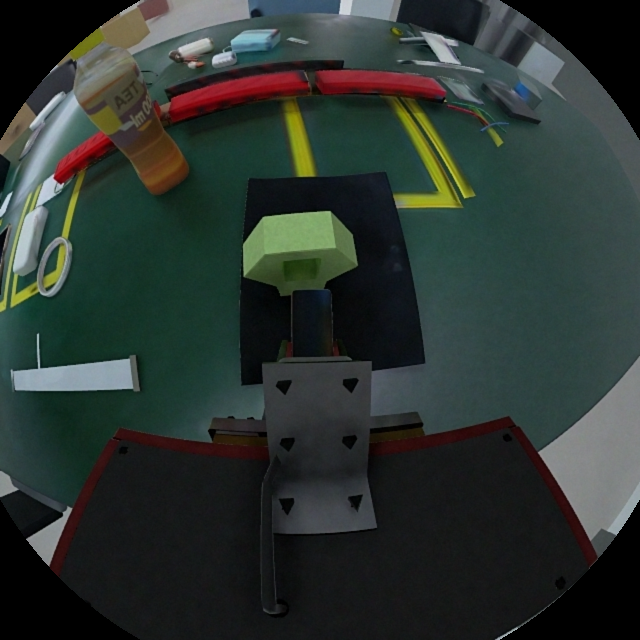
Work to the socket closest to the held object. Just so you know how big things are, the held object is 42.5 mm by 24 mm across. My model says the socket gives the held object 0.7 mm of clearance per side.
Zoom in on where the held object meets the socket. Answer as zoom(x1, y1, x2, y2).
zoom(230, 210, 390, 370)
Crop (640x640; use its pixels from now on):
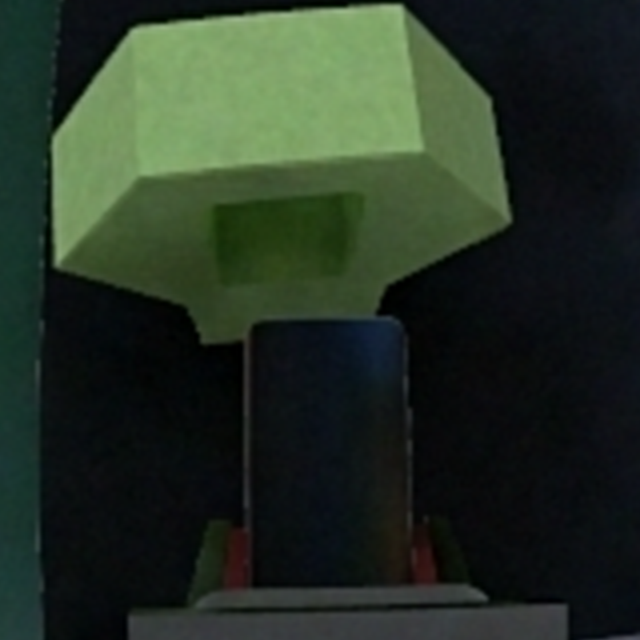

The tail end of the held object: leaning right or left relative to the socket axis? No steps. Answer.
Left

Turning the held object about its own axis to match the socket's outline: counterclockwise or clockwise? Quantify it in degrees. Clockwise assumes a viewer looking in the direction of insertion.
Clockwise, 0.8 degrees

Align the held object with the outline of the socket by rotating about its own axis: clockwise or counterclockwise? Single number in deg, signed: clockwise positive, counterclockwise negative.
0.8

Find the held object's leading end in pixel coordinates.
(323, 344)

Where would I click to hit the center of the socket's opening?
(284, 244)

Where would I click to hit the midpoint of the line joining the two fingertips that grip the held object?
(329, 587)

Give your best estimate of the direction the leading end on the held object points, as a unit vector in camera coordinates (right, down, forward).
[-0.02, -0.99, 0.12]

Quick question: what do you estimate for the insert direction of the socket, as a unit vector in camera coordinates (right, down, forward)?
[-0.11, -0.99, 0.12]

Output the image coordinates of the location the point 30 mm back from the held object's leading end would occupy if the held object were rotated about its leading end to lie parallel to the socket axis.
(343, 523)

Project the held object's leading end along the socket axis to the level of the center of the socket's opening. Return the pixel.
(312, 242)

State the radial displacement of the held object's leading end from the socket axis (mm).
5 mm
